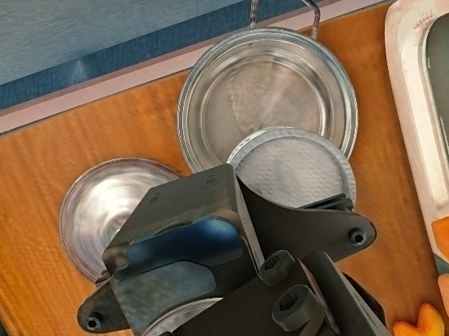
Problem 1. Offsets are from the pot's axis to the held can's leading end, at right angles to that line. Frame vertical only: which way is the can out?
Toward the bottom
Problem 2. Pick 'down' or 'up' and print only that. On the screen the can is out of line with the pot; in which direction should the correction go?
up
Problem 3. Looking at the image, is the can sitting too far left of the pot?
No
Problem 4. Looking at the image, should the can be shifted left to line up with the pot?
Yes
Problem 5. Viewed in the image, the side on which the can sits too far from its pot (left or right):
Right
